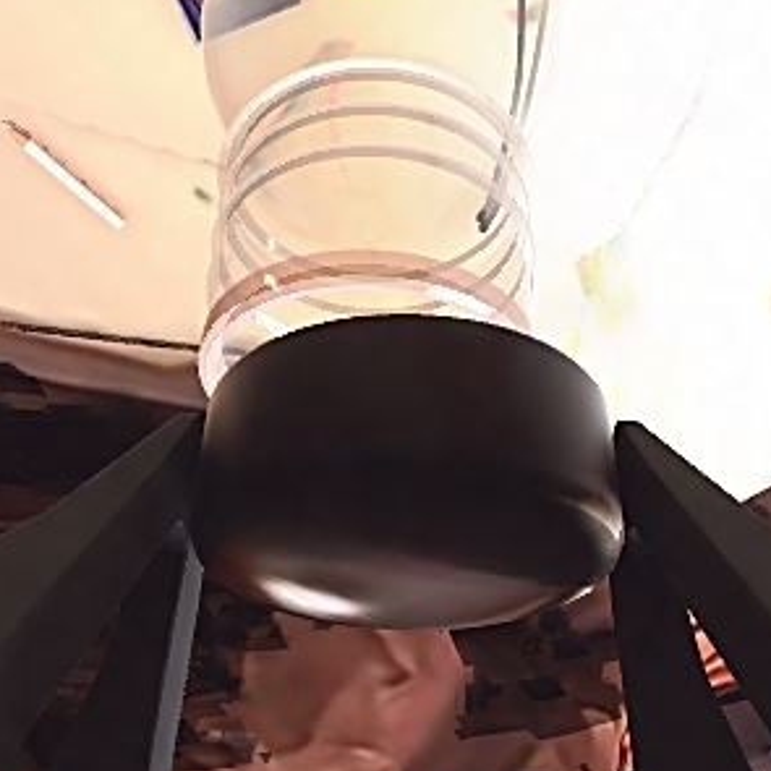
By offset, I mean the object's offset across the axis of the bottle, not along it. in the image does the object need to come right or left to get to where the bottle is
left

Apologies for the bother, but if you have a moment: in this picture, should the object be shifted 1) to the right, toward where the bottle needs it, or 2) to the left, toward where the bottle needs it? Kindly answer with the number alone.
2

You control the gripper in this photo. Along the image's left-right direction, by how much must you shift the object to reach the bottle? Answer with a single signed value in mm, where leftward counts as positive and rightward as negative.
+5.6 mm

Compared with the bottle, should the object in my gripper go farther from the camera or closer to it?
It should go closer to the camera.
